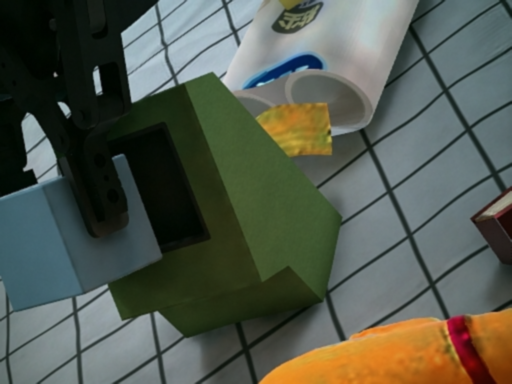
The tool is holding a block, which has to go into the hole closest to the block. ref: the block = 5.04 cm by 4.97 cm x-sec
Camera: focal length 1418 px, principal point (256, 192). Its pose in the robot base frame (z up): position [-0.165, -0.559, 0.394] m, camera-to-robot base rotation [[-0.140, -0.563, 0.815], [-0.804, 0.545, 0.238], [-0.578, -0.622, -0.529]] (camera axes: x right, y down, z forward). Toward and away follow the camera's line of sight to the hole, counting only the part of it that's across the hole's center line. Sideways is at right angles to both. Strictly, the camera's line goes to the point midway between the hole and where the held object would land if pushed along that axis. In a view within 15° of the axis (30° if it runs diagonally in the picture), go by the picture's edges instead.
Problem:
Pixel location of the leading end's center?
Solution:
(109, 216)
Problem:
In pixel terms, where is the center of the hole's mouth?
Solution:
(141, 195)
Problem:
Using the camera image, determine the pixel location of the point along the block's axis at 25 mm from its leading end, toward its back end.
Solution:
(69, 232)
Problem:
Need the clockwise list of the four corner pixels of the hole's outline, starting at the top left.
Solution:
(79, 157), (162, 126), (205, 235), (121, 261)
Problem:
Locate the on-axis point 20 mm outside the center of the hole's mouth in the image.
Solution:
(115, 207)
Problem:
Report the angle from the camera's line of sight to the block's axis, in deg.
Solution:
48.7
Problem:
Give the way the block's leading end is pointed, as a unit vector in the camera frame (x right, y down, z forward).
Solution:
[0.62, -0.27, 0.73]
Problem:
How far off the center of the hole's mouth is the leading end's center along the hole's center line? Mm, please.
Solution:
4.6 mm
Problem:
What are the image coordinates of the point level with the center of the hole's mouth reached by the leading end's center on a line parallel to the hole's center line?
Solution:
(115, 213)
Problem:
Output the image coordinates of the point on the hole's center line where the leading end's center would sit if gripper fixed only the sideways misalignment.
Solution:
(135, 198)
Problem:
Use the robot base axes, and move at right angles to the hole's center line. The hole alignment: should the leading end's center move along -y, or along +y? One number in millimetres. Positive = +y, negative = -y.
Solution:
-17.4
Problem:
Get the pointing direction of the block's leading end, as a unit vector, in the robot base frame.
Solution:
[0.66, -0.48, -0.58]
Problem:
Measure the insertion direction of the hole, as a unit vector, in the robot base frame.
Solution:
[0.75, -0.36, -0.56]
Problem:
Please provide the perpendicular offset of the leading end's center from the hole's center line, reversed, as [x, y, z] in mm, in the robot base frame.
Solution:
[-5.9, -17.4, 3.4]
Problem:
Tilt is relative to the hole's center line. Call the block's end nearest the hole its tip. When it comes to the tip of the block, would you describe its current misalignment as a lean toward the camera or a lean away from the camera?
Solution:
Toward
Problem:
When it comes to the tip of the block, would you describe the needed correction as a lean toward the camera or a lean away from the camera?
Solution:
Away
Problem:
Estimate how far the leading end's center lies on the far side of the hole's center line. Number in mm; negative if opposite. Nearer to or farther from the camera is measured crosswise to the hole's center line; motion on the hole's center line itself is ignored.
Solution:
18.5
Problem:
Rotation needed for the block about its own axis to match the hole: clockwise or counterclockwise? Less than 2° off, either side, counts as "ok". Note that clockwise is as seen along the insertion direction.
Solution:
ok
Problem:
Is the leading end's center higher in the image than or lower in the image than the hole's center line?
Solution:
lower
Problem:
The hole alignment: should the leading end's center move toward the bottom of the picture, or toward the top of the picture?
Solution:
up
